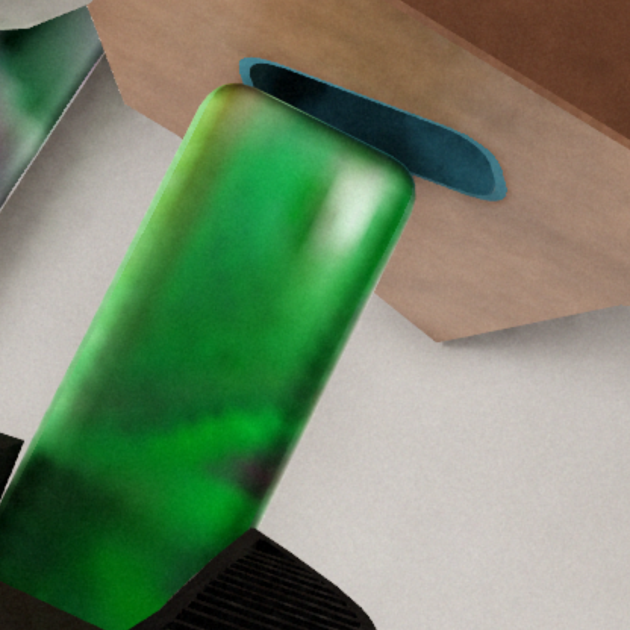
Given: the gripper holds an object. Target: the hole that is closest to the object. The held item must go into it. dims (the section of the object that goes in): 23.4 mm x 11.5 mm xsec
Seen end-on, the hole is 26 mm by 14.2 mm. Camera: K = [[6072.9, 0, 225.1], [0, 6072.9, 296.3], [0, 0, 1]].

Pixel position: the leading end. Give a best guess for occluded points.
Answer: (321, 130)

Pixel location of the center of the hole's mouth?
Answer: (372, 129)

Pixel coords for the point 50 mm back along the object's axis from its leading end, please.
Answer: (93, 572)

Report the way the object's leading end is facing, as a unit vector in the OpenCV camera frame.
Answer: [0.44, -0.85, 0.31]

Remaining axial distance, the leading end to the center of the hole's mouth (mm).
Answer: 2 mm

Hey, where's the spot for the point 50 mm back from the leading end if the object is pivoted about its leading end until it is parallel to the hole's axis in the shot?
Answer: (94, 573)

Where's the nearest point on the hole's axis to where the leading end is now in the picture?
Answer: (363, 146)

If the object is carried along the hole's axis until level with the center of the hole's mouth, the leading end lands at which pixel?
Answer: (329, 113)

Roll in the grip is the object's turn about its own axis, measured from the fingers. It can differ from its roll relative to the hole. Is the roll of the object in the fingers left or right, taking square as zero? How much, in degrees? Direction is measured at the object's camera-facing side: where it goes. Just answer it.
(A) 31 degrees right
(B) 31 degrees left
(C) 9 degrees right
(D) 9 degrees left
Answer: C

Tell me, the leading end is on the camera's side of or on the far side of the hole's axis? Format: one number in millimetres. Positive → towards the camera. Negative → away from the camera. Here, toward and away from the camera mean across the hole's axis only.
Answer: -1

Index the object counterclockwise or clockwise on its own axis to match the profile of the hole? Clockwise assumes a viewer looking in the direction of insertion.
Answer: counterclockwise
